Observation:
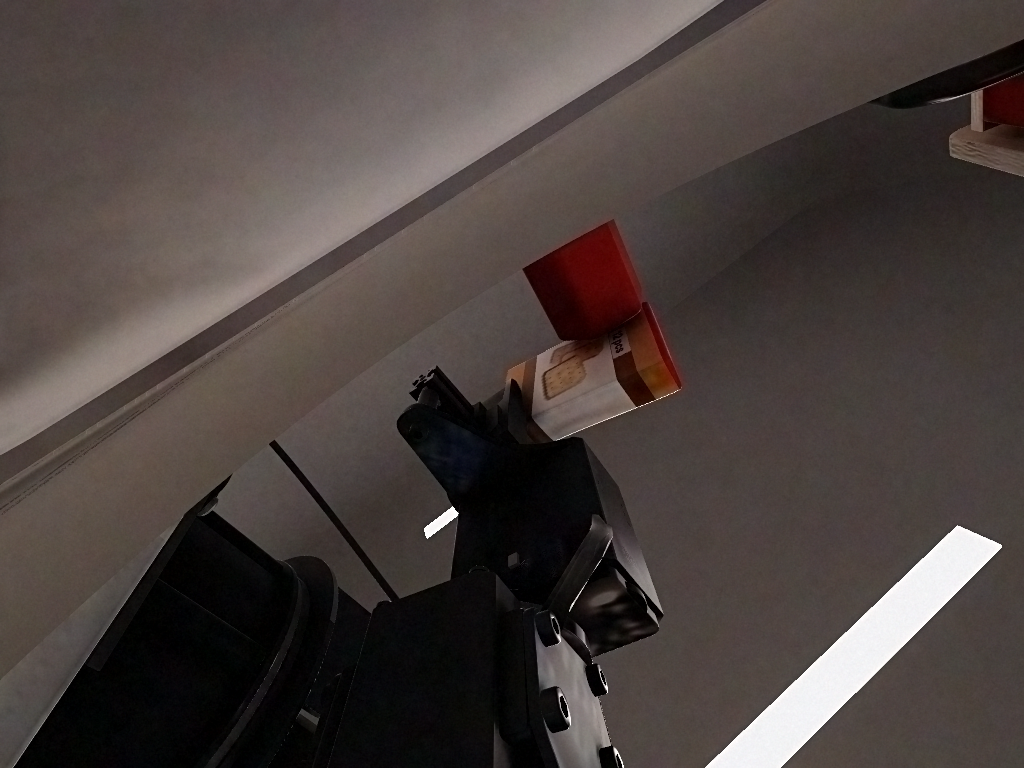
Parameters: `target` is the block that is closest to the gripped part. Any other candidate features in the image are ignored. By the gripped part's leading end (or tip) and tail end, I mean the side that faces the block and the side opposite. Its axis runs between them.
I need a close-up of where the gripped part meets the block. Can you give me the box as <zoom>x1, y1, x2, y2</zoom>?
<zoom>440, 190, 740, 490</zoom>
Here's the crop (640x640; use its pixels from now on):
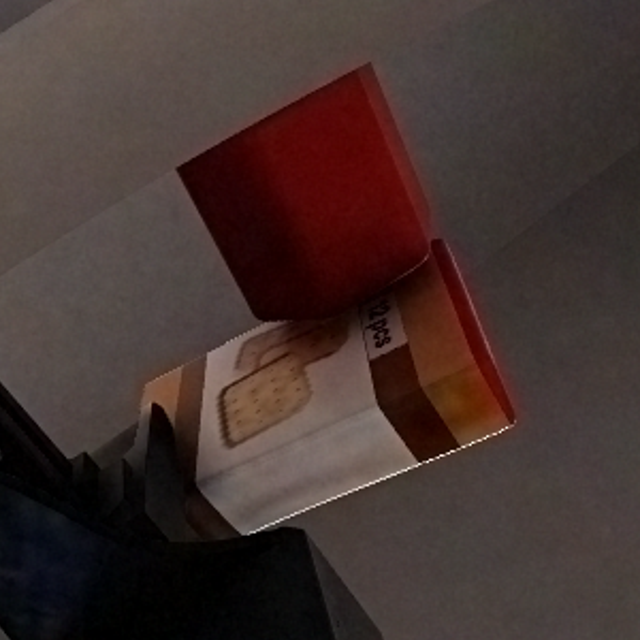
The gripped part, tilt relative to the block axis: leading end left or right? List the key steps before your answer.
Leading end at [279, 372]
10 mm back along its center line: [303, 407]
If it were straight, that would be at [300, 410]
The difference has a component of 4.5 px right
At about 4.93 px/mm, that's 4.5 / 4.93 = 0.9 mm
Its tail end leans asin(0.9 / 10) = 5° that way, so its leading end points left
Answer: left
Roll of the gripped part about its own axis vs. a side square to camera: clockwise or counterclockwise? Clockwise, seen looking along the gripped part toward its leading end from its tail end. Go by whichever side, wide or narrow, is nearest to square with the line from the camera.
counterclockwise
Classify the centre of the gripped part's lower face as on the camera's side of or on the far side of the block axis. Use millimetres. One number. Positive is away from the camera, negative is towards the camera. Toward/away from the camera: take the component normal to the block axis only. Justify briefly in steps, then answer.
Leading end at [279, 372], block at [343, 267]
Gap along the axis ≈ 5.2 mm
Pushed straight on, it lands at [268, 351]
Its miss has a component of 40.0 px towards the camera
Scale that way ≈ 1.98 px/mm
Offset = 40.0 / 1.98 = 20.2 mm
Answer: -20.2
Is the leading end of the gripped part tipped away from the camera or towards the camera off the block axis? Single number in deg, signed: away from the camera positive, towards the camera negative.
-1
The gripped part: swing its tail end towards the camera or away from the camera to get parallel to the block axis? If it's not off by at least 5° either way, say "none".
none
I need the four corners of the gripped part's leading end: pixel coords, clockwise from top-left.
[142, 382], [443, 228], [487, 355], [107, 522]
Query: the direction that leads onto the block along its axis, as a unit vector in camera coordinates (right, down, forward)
[-0.48, -0.77, -0.42]
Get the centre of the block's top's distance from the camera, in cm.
19.3 cm
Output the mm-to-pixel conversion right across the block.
4.9
